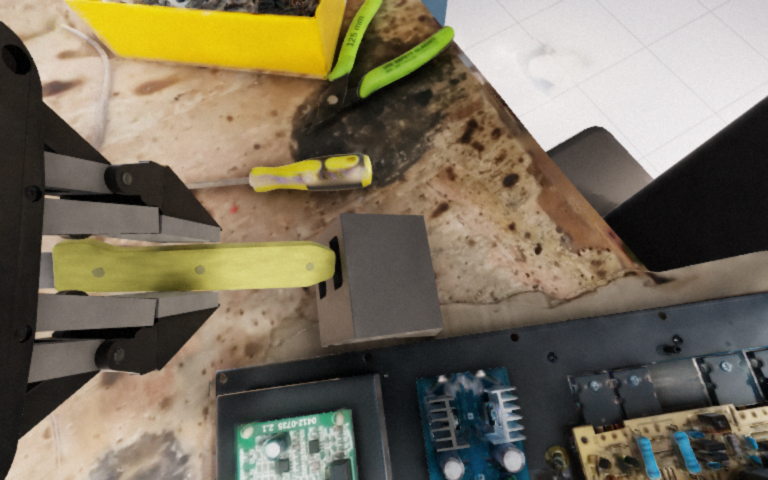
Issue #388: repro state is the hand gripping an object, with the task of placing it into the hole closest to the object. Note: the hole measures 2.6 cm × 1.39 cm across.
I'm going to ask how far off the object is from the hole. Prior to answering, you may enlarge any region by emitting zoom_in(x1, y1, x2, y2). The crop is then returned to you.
zoom_in(190, 170, 380, 360)
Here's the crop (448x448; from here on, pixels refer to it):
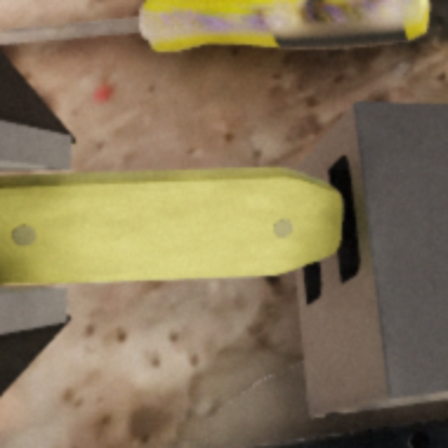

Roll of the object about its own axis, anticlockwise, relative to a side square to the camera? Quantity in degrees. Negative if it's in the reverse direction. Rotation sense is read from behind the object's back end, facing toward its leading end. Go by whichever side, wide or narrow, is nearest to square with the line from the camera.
-14.5

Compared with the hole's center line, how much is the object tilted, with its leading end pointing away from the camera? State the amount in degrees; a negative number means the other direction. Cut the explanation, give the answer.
-1.8

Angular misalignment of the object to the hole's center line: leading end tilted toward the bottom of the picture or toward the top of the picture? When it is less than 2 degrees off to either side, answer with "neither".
neither

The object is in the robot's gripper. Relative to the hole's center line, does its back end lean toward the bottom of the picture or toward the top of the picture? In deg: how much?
up, 0.5 degrees

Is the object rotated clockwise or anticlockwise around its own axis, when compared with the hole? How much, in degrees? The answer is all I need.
clockwise, 28.9 degrees
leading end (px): [338, 219]
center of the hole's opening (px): [344, 218]
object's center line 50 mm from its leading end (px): [83, 225]
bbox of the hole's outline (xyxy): [328, 155, 359, 284]
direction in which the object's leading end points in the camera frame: [0.91, 0.00, 0.42]
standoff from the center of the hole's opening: 1.2 mm
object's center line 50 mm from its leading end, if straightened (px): [84, 227]
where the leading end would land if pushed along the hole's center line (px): [344, 218]
